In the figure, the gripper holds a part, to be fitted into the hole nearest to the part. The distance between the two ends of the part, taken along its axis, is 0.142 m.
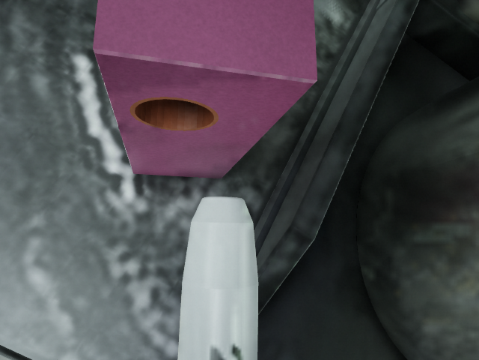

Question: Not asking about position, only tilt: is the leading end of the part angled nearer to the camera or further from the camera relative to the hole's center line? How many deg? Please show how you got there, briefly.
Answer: Leading end at (222, 197)
30 mm back along its center line: (220, 320)
If it were straight, that would be at (221, 323)
The difference has a component of 2.6 px further from the camera
At about 1.02 px/mm, that's 2.6 / 1.02 = 2.5 mm
Its tail end leans asin(2.5 / 30) = 5° that way, so its leading end points nearer to the camera
Answer: nearer, 5 deg

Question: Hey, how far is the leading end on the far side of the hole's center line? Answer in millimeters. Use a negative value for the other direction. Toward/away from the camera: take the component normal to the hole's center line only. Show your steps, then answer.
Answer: Leading end at (222, 197), hole at (175, 116)
Gap along the axis ≈ 23.3 mm
Pushed straight in, it lands at (224, 112)
Its miss has a component of 6.8 px nearer to the camera
Scale that way ≈ 1.45 px/mm
Offset = 6.8 / 1.45 = 4.7 mm
Answer: -4.7

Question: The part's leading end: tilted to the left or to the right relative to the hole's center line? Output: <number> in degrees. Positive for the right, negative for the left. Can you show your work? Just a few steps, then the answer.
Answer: Leading end at (222, 197)
30 mm back along its center line: (220, 320)
If it were straight, that would be at (221, 323)
The difference has a component of 0.4 px to the right
At about 4.14 px/mm, that's 0.4 / 4.14 = 0.1 mm
Its tail end leans asin(0.1 / 30) = 0° that way
Answer: 0
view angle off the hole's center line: 68 deg
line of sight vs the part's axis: 87 deg
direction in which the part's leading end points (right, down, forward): [0.01, -0.99, 0.12]
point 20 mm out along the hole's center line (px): (172, 186)
